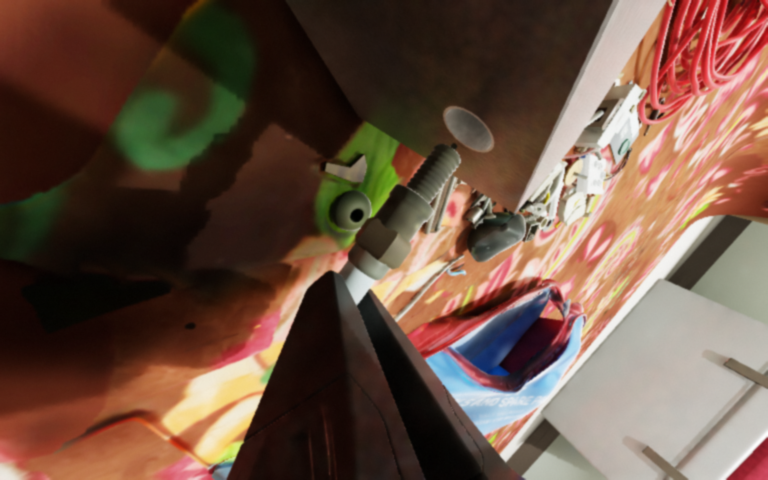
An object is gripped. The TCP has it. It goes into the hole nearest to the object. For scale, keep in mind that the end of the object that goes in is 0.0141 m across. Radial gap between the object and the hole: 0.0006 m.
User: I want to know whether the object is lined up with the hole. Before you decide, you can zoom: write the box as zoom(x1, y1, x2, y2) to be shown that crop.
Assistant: zoom(290, 50, 530, 290)
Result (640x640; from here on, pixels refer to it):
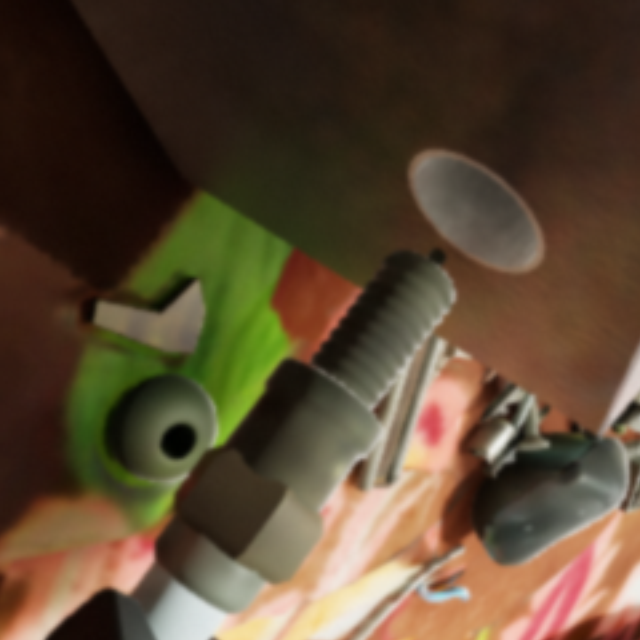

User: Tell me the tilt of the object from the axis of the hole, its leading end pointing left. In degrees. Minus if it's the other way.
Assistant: 3.1

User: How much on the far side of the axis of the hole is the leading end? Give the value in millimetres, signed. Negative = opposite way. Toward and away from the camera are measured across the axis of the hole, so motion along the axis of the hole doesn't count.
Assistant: 5.5

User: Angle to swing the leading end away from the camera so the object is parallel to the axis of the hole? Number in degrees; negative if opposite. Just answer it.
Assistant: -3.0

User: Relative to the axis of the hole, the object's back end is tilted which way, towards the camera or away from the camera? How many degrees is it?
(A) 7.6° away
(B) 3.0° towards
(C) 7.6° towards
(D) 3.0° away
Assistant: B

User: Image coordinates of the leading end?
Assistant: (440, 252)

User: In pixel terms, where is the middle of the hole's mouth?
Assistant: (473, 215)

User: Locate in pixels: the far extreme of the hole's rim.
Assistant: (452, 241)

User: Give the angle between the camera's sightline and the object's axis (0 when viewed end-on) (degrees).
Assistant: 64.5

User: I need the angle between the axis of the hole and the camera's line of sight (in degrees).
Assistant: 64.1

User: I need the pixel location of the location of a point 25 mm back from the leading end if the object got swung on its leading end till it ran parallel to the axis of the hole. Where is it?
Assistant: (298, 425)
